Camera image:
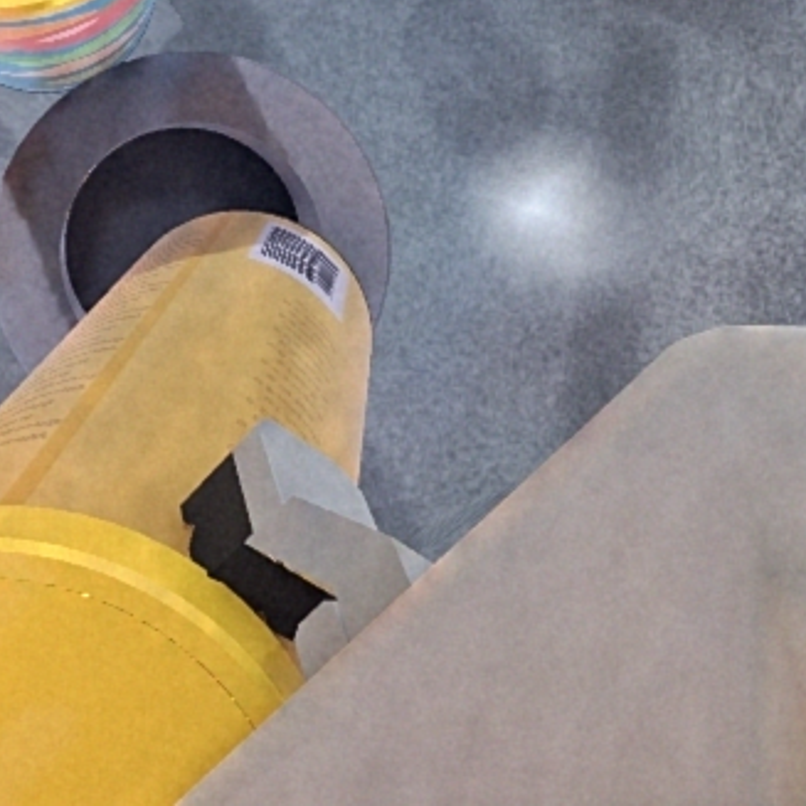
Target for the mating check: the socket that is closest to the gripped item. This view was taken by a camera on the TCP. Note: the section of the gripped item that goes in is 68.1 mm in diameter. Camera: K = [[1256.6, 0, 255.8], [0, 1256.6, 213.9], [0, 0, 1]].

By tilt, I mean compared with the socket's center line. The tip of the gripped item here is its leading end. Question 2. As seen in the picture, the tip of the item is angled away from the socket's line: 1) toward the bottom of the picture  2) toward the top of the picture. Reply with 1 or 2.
2

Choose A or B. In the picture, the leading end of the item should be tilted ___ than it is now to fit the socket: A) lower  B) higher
A

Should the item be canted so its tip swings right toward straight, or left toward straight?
Left

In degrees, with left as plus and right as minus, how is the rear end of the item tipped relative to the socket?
+14°

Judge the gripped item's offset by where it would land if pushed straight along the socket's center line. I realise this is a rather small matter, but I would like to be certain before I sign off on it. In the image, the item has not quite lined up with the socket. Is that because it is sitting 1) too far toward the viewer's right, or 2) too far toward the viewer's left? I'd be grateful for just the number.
1

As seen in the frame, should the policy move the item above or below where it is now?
Above
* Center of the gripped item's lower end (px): (244, 334)
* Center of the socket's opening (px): (193, 253)
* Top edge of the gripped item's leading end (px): (241, 208)
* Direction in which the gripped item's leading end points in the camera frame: [0.12, -0.19, 0.98]
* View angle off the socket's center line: 5°
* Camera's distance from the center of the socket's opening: 34.4 cm
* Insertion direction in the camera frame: [-0.12, -0.03, 0.99]

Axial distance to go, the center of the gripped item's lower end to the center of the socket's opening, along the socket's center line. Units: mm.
Can't tell exactly when looking along the axis: about 0 to 28 mm. A look from the side would settle it.
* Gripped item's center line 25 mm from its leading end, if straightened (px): (255, 347)
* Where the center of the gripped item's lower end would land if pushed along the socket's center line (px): (238, 328)
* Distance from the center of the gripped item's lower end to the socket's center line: 24.2 mm
